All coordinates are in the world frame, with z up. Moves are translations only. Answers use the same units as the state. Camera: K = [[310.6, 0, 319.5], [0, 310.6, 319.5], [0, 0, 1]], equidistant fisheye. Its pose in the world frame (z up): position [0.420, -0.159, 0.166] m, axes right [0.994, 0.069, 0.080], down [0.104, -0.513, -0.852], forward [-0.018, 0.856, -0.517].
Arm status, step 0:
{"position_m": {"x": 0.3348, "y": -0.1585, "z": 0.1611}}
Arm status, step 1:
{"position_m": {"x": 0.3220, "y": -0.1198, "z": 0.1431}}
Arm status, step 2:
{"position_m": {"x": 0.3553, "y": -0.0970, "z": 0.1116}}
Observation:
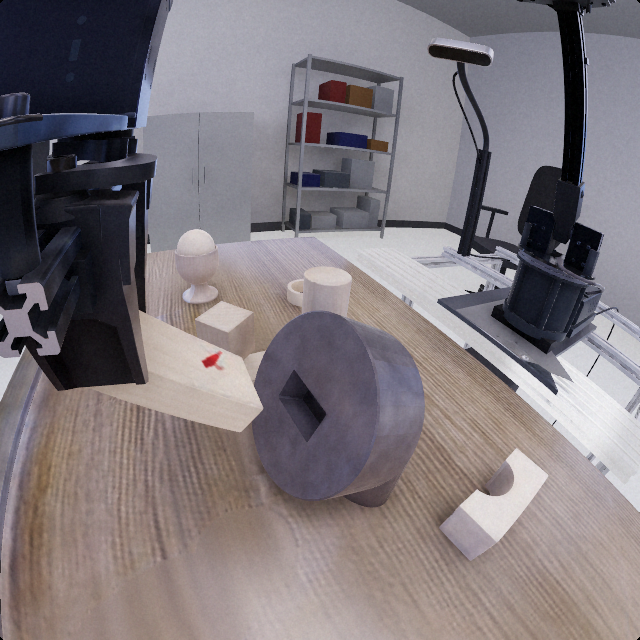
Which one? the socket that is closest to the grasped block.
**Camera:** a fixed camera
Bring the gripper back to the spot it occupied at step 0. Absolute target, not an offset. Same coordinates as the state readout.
{"x": 0.3348, "y": -0.1585, "z": 0.1611}
